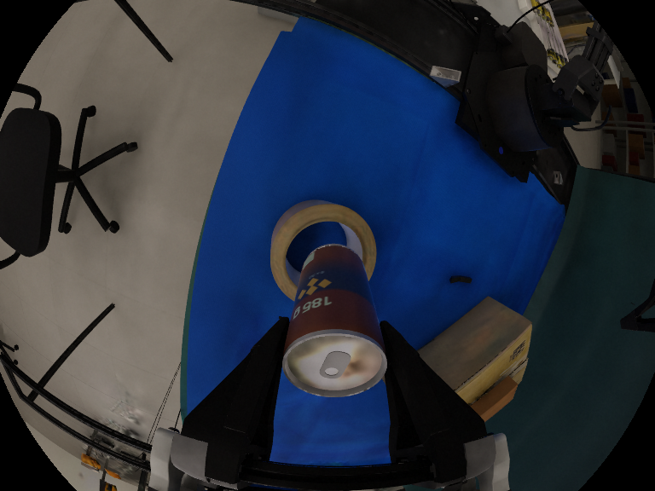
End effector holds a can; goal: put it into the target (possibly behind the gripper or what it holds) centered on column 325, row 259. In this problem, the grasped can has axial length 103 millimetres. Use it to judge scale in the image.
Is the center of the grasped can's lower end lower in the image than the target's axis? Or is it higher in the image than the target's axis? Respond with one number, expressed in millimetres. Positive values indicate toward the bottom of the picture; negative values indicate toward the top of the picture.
-0.7

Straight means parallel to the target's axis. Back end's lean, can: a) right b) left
b

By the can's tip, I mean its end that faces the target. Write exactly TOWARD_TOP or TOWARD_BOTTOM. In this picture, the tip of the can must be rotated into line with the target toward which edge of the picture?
TOWARD_BOTTOM

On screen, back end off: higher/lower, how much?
Lower, 7°
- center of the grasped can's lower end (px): [333, 271]
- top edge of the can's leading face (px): [333, 243]
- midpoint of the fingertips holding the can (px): [334, 327]
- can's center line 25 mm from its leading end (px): [333, 287]
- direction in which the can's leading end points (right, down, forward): [0.01, -0.38, 0.93]
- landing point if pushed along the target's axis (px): [325, 258]
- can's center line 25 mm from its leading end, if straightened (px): [341, 283]
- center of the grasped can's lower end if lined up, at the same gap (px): [333, 272]
